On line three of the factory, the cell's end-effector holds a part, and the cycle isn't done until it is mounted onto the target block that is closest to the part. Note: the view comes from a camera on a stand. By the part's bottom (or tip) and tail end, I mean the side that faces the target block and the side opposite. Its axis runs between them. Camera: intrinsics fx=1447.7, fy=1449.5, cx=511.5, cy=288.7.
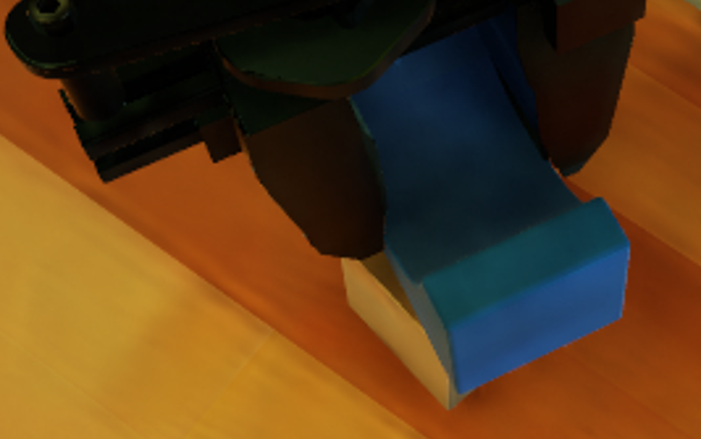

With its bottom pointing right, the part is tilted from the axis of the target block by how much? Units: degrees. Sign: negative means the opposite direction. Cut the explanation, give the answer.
3
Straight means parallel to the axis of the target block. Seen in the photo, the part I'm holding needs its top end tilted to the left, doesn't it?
No
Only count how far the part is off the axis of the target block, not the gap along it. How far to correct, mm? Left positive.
0.9 mm
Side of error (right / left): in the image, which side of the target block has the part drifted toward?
Right
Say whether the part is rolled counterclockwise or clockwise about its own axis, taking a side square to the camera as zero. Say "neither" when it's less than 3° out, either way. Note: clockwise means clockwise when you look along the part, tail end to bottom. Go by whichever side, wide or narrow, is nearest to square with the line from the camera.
Counterclockwise
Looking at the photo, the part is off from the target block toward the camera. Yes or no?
No
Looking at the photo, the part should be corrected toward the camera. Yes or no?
Yes
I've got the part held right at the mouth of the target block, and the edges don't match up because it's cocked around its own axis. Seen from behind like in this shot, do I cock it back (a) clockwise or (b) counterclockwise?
b
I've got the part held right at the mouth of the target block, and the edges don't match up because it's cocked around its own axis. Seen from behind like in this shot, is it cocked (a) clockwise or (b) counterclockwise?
a
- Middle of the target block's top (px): [454, 245]
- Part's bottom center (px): [460, 208]
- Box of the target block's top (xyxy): [333, 138, 575, 360]
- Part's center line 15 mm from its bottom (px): [456, 166]
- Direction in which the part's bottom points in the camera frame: [0.01, 0.39, 0.92]
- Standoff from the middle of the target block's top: 9.2 mm
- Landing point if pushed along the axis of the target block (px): [460, 231]
